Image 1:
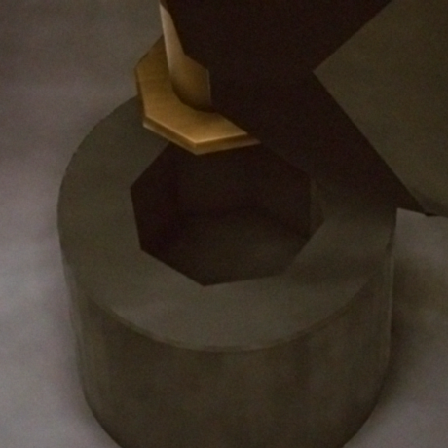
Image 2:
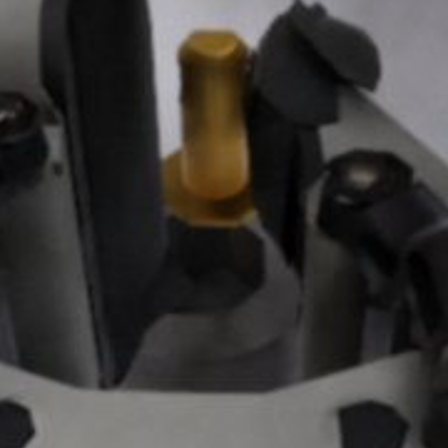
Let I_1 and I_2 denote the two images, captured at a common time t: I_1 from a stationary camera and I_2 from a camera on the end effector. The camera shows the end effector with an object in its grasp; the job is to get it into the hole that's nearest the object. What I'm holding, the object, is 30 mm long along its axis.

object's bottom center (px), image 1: x=216, y=89
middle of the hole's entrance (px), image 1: x=226, y=204
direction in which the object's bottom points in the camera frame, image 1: [0.08, 0.49, 0.87]
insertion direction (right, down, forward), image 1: [0.04, 0.52, 0.86]
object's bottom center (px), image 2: x=215, y=186
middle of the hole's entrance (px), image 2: x=200, y=260
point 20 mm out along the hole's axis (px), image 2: x=199, y=185
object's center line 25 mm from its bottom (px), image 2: x=213, y=64
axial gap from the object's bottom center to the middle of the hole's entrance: 19.6 mm
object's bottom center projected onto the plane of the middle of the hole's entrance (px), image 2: x=215, y=259
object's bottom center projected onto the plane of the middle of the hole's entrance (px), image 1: x=220, y=188
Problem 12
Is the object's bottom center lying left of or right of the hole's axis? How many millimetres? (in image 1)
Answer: left, 0.6 mm
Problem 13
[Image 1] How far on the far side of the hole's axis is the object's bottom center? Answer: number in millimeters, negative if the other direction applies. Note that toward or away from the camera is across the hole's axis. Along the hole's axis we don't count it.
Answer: 2.5
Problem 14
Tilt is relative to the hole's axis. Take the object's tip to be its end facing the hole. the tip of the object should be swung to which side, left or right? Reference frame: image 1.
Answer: left
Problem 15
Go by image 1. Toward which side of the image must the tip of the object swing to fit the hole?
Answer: Left
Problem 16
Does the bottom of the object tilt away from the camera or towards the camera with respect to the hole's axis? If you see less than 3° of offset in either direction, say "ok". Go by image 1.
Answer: ok
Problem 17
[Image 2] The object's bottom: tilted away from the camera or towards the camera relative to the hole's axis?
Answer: towards
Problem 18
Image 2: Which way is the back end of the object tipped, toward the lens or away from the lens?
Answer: Away from the lens
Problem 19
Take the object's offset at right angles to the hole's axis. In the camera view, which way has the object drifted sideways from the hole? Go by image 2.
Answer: To the right
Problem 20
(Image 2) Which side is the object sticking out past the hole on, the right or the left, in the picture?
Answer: right
